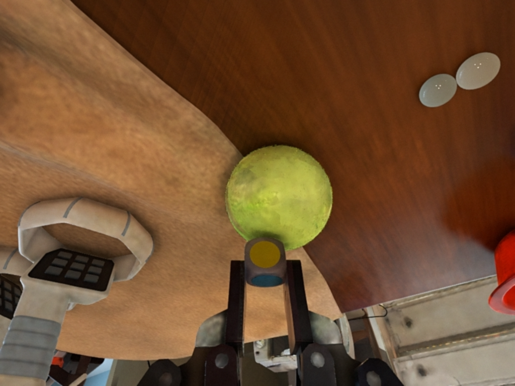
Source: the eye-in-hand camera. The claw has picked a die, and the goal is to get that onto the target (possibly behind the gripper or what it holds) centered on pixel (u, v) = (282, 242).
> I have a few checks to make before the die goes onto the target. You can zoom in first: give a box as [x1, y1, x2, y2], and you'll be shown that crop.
[190, 210, 290, 310]
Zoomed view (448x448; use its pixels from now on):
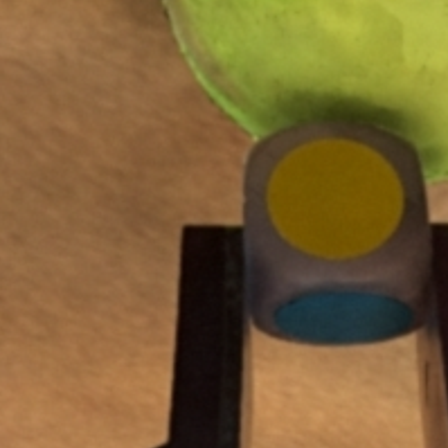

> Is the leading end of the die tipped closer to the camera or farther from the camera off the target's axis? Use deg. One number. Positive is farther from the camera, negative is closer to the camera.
-5

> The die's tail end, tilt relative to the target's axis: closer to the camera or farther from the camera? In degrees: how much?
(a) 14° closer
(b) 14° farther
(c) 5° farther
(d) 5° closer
c

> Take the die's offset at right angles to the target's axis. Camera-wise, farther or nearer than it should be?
Nearer

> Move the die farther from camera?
Yes

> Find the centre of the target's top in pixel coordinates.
(412, 144)

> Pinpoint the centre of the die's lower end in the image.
(331, 159)

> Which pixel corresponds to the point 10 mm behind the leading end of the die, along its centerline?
(334, 238)

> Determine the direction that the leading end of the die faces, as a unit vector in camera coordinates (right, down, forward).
[-0.02, -0.77, 0.63]

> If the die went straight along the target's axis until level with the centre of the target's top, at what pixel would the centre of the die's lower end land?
(330, 139)
